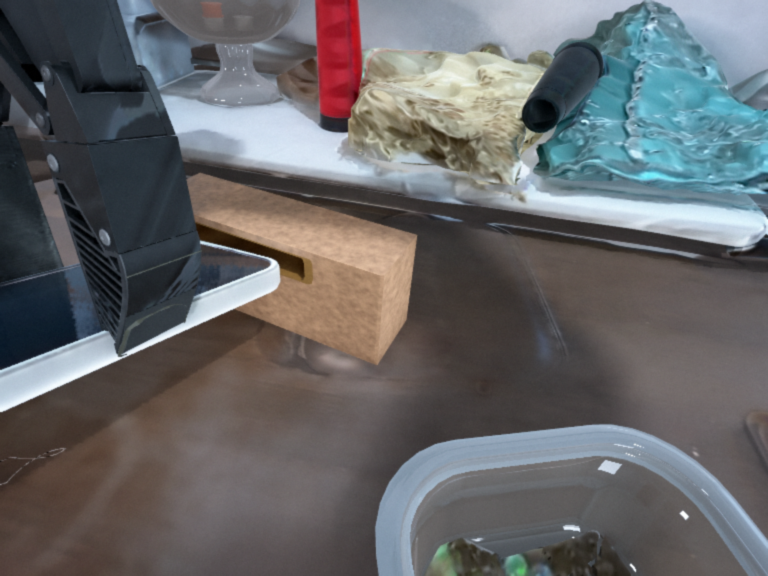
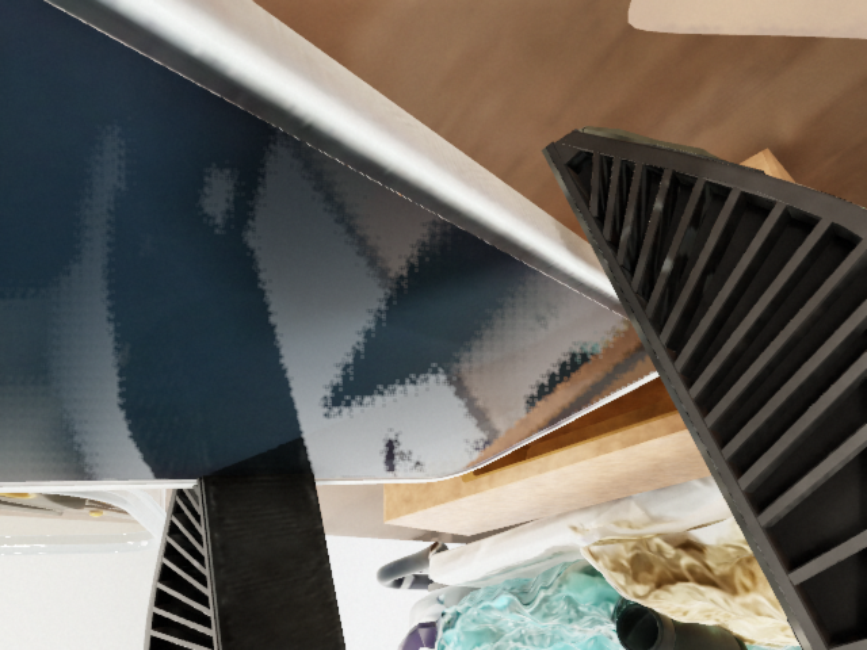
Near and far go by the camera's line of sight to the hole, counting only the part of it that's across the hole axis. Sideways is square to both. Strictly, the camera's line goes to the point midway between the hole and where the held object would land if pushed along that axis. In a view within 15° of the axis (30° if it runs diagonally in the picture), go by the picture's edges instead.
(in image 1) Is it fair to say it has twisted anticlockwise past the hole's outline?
Yes
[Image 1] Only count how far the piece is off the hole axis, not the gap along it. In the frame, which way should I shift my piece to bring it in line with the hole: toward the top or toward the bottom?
top
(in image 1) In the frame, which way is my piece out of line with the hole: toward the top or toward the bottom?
bottom
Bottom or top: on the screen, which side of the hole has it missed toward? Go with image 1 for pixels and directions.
bottom
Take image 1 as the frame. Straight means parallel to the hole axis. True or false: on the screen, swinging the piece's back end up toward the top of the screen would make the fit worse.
True
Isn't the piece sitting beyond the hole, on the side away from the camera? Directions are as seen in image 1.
No
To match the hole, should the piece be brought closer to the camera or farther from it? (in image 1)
Farther
